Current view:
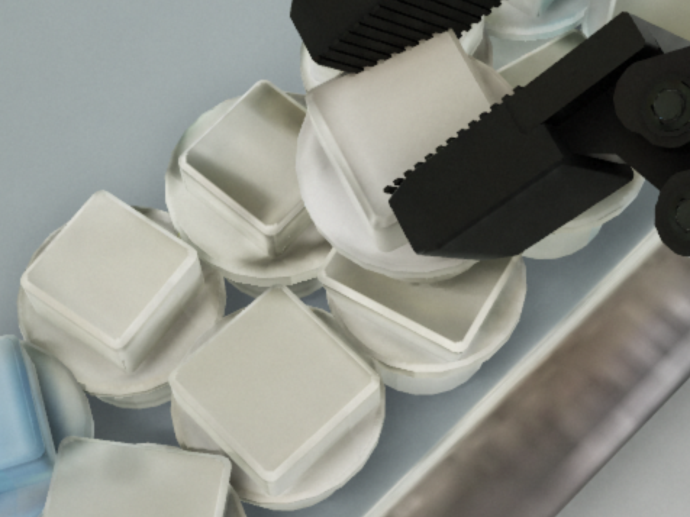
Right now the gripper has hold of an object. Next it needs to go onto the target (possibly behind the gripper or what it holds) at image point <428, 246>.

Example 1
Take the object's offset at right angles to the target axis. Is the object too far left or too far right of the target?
left
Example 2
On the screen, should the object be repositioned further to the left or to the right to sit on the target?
It should be repositioned further to the right.
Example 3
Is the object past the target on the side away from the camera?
Yes
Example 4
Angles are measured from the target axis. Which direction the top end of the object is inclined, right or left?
It is inclined to the left.
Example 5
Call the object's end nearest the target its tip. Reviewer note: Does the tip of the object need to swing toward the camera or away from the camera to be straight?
The tip needs to swing 9° toward the camera.
